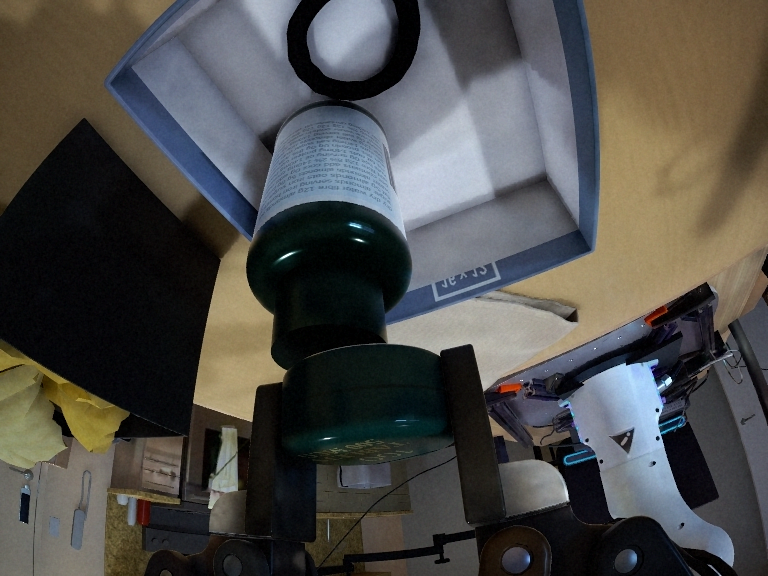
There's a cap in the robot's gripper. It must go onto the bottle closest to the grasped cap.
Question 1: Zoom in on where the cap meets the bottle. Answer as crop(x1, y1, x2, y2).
crop(140, 230, 480, 570)
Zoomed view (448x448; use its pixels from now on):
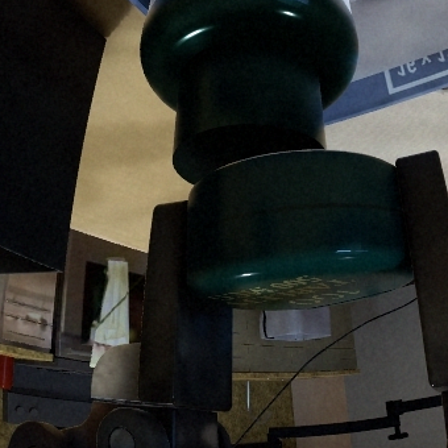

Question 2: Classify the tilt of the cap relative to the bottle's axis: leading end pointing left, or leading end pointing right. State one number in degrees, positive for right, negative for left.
-1.1

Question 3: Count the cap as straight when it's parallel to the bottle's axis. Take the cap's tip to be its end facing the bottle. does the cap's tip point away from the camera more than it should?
no

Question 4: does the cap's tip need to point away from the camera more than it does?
yes

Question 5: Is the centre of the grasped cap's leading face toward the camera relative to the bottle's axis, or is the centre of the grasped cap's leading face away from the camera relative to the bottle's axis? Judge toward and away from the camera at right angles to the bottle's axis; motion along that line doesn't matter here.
Toward

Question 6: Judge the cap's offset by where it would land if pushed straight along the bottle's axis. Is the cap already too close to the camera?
Yes

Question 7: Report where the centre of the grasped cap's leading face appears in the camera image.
[297, 197]

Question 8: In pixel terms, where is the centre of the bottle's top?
[250, 165]

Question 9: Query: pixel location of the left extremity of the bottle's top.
[173, 167]

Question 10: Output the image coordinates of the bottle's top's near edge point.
[245, 123]

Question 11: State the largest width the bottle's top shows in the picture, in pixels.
156 px

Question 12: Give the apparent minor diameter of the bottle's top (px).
72 px

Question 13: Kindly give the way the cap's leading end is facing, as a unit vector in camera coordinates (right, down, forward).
[-0.11, -0.81, 0.58]

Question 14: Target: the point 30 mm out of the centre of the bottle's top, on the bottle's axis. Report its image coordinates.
[255, 316]

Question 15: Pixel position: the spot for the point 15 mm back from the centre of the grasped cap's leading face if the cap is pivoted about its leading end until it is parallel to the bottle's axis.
[303, 277]
